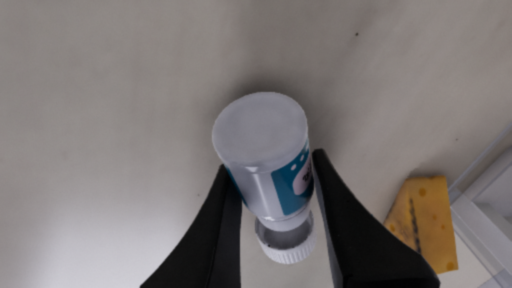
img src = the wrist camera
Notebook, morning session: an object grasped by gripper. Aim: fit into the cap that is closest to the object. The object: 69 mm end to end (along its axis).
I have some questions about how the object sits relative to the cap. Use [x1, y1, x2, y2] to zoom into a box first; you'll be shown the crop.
[180, 28, 440, 288]
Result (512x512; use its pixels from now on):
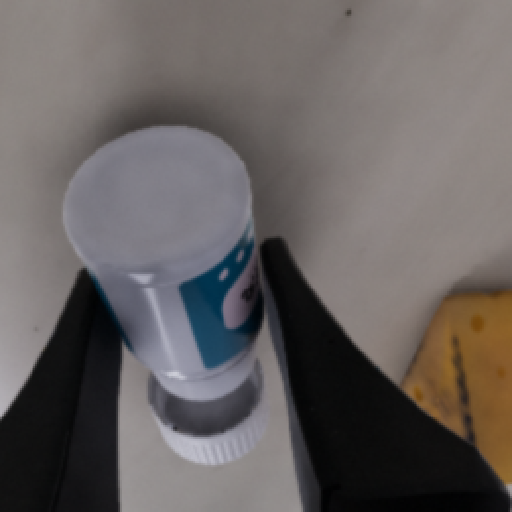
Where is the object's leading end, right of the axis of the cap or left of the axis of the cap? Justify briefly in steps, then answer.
Leading end at (202, 347), cap at (204, 381)
Gap along the axis ≈ 17.0 mm
Pushed straight in, it lands at (211, 379)
Its miss has a component of 7.3 px right
Scale that way ≈ 3.32 px/mm
Offset = 7.3 / 3.32 = 2.2 mm
=> Right
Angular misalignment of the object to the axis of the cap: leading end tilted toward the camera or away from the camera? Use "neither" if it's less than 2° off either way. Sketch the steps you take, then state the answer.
If it were straight, the object would be seen about 35° from end-on
It's seen about 28° from end-on
Its back end leans 35 - 28 = 7° toward the camera, so its leading end points away from the camera
=> Away
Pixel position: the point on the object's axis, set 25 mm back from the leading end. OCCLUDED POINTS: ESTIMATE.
(187, 301)
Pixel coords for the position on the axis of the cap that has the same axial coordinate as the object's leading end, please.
(194, 349)
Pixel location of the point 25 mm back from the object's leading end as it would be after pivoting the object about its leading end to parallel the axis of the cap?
(185, 291)
